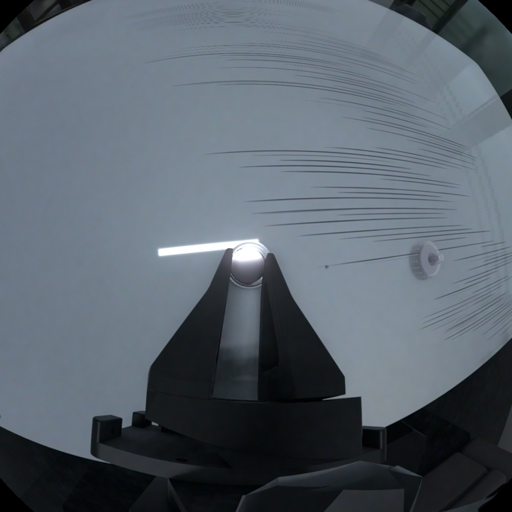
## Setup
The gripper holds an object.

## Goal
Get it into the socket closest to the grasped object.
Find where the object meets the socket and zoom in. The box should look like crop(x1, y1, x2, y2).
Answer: crop(190, 220, 290, 320)
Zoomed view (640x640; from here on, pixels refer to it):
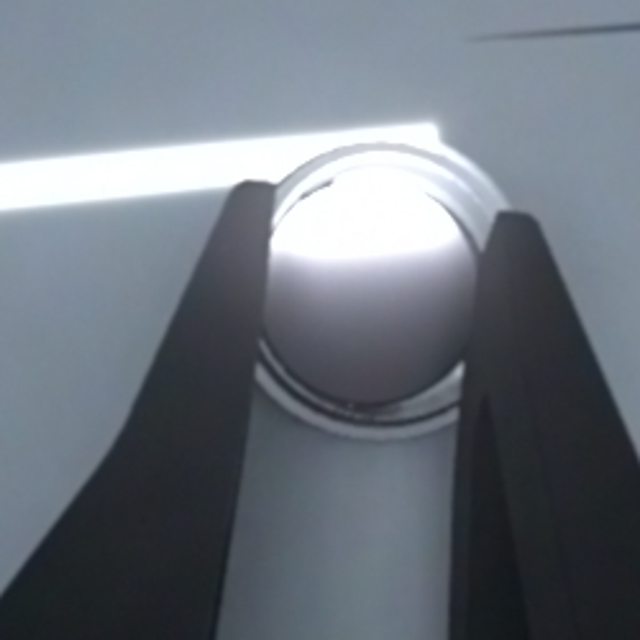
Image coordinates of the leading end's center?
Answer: [366, 295]
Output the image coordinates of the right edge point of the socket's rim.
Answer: [508, 279]
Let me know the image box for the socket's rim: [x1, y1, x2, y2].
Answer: [263, 159, 506, 401]
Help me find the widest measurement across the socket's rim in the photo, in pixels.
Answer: 245 px
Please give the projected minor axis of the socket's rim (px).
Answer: 239 px
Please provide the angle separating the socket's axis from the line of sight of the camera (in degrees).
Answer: 7°
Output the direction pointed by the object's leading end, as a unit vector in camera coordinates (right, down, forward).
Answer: [-0.13, 0.12, 0.98]
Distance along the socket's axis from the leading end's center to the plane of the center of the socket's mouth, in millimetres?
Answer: Hard to tell from nearly end-on: about 0 to 5 mm. A look from the side would settle it.
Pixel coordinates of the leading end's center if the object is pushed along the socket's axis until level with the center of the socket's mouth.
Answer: [363, 297]
